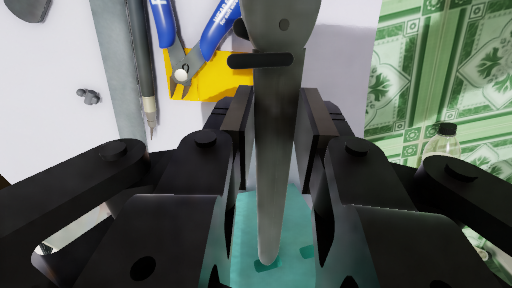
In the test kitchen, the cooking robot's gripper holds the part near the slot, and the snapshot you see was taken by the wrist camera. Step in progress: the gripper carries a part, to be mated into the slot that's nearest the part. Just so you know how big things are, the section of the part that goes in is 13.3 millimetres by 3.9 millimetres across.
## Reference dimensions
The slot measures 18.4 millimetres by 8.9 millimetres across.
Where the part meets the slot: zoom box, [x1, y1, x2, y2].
[220, 188, 320, 288]
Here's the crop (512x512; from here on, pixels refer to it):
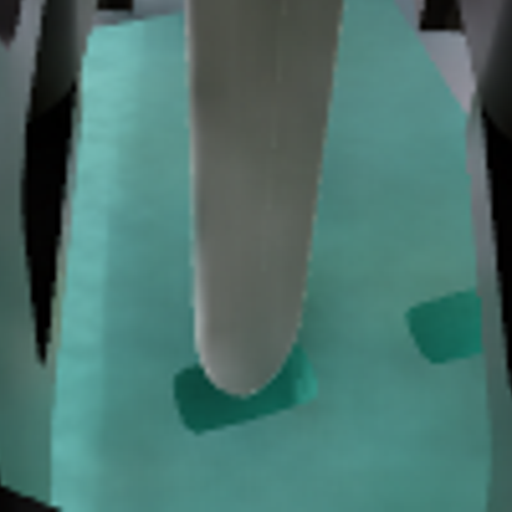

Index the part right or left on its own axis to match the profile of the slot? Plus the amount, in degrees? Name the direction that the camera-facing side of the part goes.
Left, 3.5°

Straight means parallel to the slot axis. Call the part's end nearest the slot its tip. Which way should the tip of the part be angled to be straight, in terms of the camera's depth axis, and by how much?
Away from the camera, 2.2°

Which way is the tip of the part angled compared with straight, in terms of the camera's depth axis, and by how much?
Toward the camera, 2.2°

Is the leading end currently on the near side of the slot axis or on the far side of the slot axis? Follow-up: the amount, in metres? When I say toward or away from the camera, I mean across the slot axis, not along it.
Near side, 0.0074 m

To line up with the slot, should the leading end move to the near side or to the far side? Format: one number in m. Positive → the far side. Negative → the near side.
+0.0074

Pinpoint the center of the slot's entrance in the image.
[245, 385]

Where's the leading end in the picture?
[245, 385]

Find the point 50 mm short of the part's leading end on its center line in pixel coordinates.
[260, 67]

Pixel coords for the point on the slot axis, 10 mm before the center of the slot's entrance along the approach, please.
[247, 339]

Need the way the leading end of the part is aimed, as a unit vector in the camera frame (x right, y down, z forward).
[0.00, 0.88, 0.48]

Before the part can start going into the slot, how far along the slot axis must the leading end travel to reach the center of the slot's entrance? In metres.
0.0126 m

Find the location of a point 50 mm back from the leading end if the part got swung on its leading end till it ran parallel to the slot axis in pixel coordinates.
[262, 82]

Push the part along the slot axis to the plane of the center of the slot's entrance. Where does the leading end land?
[242, 443]

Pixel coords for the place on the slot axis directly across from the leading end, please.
[248, 326]
